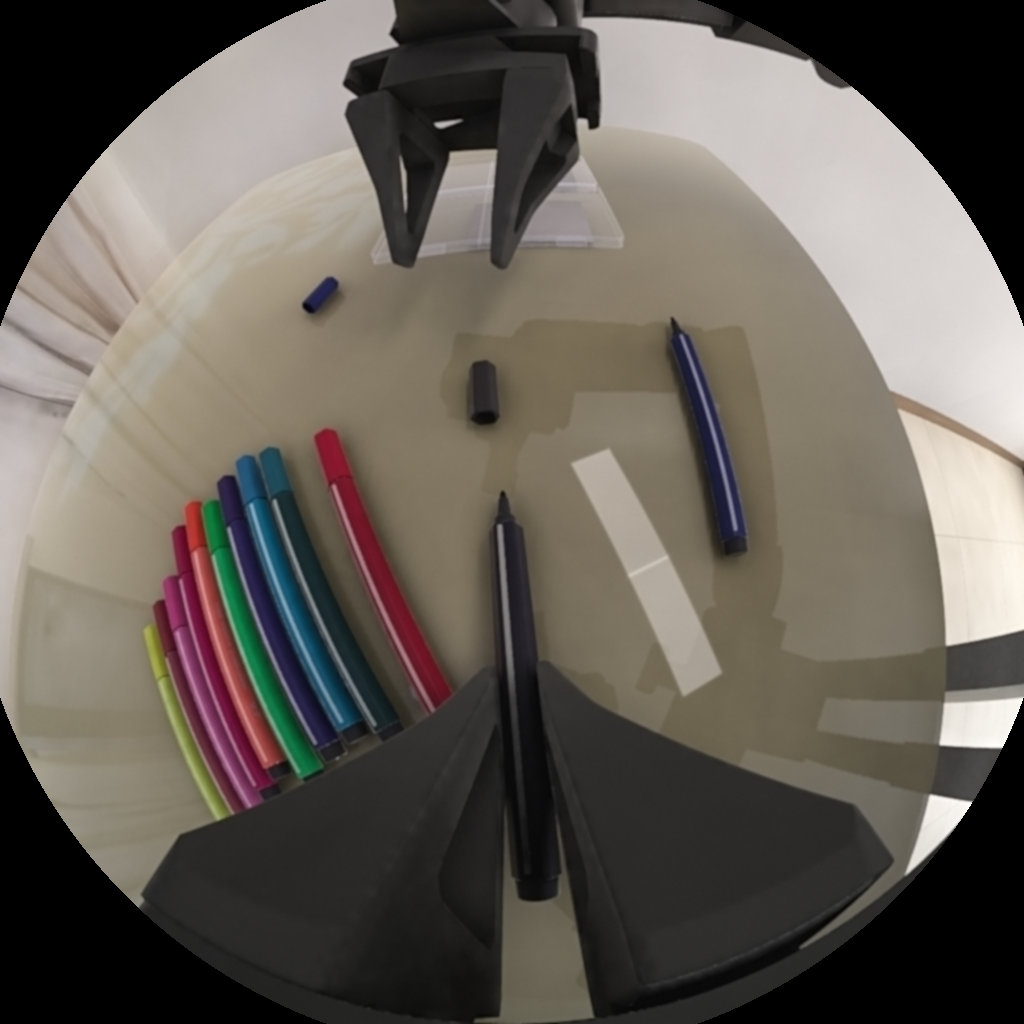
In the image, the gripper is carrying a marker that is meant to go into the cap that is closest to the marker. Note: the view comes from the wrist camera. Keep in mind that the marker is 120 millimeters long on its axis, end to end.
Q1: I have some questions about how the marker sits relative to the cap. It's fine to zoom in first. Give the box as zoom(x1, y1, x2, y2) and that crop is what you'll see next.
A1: zoom(310, 350, 590, 630)
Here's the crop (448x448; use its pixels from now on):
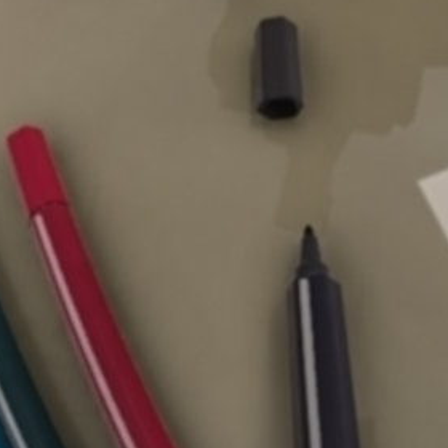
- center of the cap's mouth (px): [280, 108]
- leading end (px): [308, 224]
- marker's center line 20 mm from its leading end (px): [314, 298]
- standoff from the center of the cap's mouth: 31 mm
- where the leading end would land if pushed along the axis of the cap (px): [298, 106]
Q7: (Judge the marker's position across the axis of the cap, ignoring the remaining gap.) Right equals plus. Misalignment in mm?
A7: 4 mm
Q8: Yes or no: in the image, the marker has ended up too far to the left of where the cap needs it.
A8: No
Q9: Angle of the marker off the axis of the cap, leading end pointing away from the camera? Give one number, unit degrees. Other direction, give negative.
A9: 20
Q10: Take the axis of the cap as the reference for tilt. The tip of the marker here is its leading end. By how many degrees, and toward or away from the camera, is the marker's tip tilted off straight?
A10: 20 degrees, away from the camera.
